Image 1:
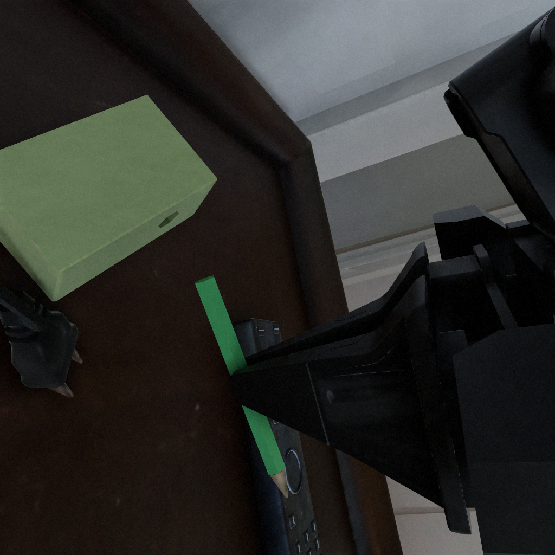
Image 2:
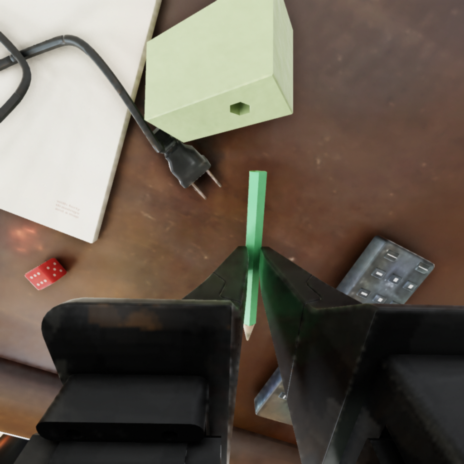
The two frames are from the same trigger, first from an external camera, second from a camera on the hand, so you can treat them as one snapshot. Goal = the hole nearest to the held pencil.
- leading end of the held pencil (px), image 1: (204, 279)
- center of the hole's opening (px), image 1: (168, 219)
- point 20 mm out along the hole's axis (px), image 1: (209, 268)
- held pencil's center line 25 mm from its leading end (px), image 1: (229, 345)
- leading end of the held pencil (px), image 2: (258, 171)
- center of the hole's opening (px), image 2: (240, 109)
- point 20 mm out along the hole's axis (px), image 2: (239, 161)
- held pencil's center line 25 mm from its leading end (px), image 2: (254, 228)
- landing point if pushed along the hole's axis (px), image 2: (258, 122)
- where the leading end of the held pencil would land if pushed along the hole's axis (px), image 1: (164, 232)

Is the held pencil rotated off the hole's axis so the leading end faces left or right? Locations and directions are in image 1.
right

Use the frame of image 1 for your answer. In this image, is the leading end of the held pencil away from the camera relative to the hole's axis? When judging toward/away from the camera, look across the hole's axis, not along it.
yes

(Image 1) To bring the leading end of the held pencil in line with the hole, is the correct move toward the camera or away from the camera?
toward

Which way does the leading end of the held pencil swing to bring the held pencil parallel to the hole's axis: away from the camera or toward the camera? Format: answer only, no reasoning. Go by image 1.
away

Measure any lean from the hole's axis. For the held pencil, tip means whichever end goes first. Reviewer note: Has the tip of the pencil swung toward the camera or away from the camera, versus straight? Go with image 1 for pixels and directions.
The tip has swung 11° toward the camera.

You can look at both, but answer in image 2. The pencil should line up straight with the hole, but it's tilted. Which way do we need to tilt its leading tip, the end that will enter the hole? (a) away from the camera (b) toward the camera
a

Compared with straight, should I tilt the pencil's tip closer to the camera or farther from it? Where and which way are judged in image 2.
Farther from the camera.

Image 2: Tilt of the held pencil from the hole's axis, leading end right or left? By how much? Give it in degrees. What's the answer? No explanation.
2 degrees right

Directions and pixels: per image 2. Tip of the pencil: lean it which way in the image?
Left

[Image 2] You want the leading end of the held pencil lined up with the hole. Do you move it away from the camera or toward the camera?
toward
